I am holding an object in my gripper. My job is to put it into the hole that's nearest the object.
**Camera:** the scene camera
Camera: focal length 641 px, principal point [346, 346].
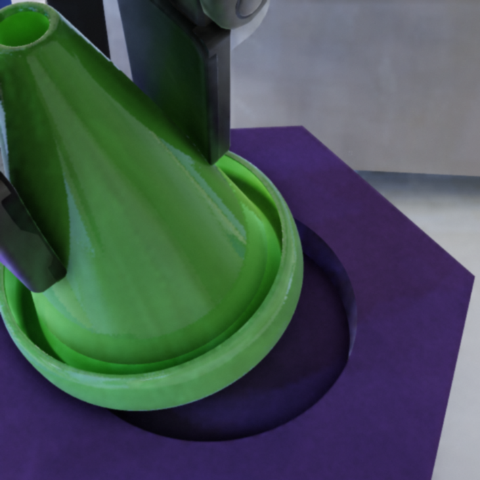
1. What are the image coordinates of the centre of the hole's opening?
[214, 305]
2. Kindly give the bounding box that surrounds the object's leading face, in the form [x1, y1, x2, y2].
[17, 165, 302, 412]
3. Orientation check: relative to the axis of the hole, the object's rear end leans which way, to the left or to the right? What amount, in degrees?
12° left
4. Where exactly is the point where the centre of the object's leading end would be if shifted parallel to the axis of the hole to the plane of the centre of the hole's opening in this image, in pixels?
[164, 299]
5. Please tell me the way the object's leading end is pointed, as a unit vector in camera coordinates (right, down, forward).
[0.02, 0.43, 0.90]
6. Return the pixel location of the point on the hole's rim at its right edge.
[355, 296]
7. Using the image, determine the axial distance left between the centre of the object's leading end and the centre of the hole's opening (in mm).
9
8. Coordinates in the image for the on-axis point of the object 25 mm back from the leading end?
[128, 215]
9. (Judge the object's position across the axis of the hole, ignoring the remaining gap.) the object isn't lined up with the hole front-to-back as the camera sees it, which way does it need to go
forward, toward the camera
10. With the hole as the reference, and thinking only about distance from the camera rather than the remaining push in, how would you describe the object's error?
Further from the camera than the target
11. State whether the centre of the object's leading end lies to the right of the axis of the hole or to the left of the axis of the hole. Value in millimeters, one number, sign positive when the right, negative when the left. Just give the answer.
-12
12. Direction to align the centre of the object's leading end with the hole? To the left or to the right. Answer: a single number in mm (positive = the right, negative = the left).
12
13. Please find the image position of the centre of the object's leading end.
[161, 277]
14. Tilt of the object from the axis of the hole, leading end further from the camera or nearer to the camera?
Further
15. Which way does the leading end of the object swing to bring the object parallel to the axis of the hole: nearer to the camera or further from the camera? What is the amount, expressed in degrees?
3° nearer
